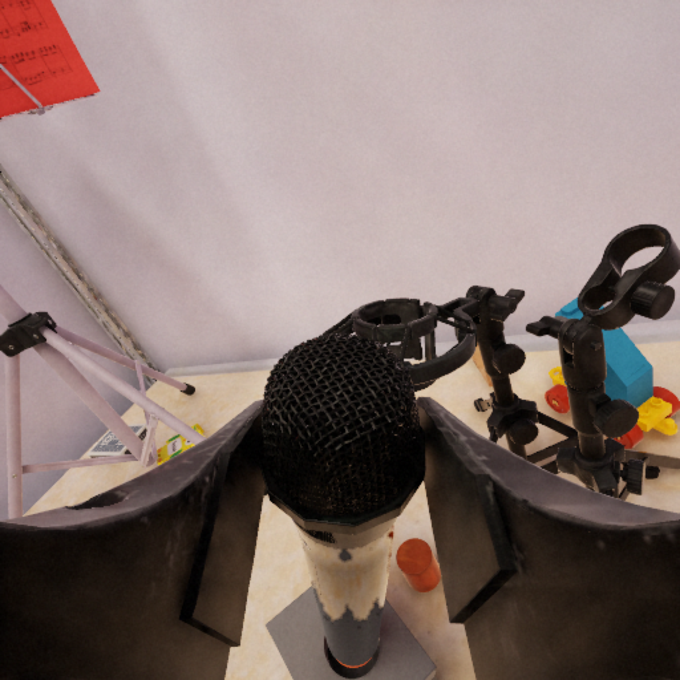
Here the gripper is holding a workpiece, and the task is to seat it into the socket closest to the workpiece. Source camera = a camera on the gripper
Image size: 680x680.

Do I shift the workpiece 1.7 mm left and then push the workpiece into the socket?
Not yet. Swing the workpiece's tail end 4° left, pivoting on its leading end. Then make that move, and push it straight in.

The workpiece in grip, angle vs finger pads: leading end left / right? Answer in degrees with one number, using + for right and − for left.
0
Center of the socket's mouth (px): (351,642)
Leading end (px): (352,637)
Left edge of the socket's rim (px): (323,643)
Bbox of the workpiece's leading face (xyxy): [328, 609, 377, 668]
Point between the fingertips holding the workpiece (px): (341,394)
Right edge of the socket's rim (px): (380,642)
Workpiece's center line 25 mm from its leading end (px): (352,626)
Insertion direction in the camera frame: [0.10, 0.74, 0.66]
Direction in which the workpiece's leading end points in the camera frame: [0.04, 0.75, 0.66]
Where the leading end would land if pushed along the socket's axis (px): (354,642)
